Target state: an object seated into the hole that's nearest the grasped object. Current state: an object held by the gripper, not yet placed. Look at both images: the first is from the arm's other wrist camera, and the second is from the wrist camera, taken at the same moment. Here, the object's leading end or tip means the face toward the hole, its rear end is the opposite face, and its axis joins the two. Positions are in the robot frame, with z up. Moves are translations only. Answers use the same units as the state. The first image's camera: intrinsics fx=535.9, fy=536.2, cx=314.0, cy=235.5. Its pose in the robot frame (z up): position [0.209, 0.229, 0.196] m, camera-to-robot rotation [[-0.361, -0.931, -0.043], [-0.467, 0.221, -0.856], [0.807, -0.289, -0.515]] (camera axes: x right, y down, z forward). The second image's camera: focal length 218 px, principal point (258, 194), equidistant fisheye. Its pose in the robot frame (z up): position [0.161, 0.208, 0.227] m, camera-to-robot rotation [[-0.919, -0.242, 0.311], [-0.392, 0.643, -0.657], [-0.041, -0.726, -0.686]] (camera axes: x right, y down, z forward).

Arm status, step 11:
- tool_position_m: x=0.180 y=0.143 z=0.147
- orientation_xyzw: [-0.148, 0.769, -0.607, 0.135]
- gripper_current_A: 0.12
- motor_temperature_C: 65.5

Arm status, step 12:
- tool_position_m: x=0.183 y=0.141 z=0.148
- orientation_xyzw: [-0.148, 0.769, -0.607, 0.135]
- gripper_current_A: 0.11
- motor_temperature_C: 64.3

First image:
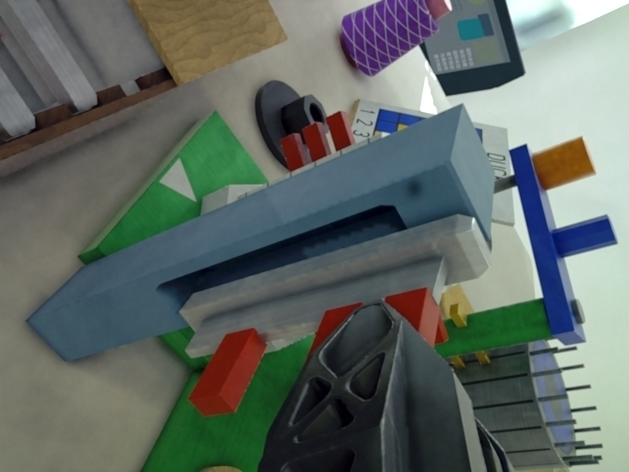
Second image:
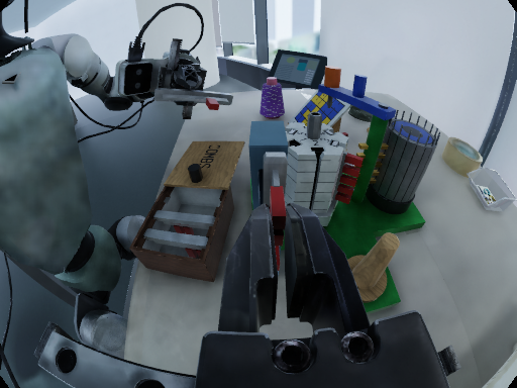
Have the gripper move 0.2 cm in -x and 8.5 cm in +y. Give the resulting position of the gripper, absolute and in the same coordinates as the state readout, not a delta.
x=0.181 y=0.226 z=0.148
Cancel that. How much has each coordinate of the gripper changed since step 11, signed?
x=0.003 y=-0.002 z=0.001
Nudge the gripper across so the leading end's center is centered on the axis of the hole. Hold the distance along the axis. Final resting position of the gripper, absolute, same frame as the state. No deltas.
x=0.186 y=0.142 z=0.130
